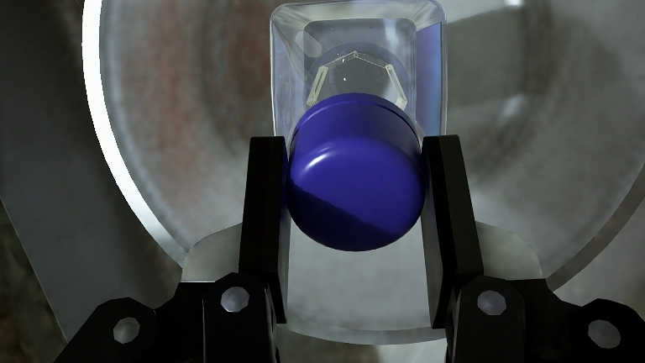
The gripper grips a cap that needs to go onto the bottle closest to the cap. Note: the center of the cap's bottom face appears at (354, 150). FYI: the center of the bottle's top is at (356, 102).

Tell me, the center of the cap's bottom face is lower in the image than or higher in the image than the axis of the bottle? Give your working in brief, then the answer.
Leading end at (354, 150), bottle at (356, 102)
Gap along the axis ≈ 11.0 mm
Pushed straight on, it lands at (355, 144)
Its miss has a component of 41.6 px toward the bottom of the picture
Scale that way ≈ 3.82 px/mm
Offset = 41.6 / 3.82 = 10.9 mm
Answer: lower
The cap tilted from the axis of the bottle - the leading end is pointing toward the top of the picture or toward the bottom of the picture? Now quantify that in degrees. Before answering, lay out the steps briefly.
Leading end at (354, 150)
20 mm back along its center line: (354, 198)
If it were straight, that would be at (353, 165)
The difference has a component of 34.7 px toward the bottom of the picture
At about 4.52 px/mm, that's 34.7 / 4.52 = 7.7 mm
Its tail end leans asin(7.7 / 20) = 23° that way, so its leading end points toward the top of the picture
Answer: 23 deg up
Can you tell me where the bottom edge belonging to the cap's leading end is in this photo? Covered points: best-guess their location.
(353, 202)
